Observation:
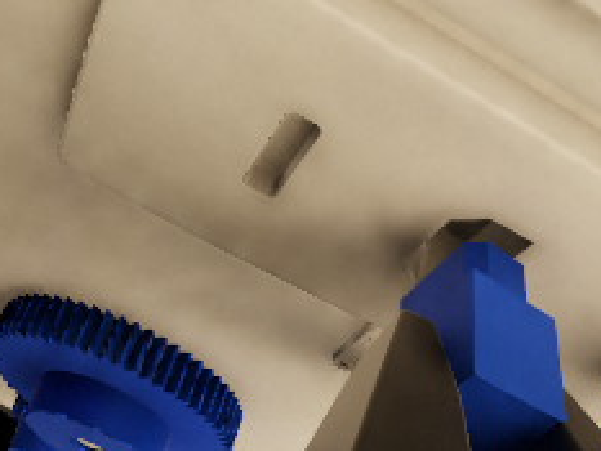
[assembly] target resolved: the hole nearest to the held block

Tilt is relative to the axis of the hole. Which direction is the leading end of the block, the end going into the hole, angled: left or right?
left
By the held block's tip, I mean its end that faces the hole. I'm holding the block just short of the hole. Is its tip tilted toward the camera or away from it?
Away from the camera.
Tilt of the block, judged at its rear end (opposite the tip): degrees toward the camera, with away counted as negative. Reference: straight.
14°
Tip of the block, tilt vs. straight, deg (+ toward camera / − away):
-14°
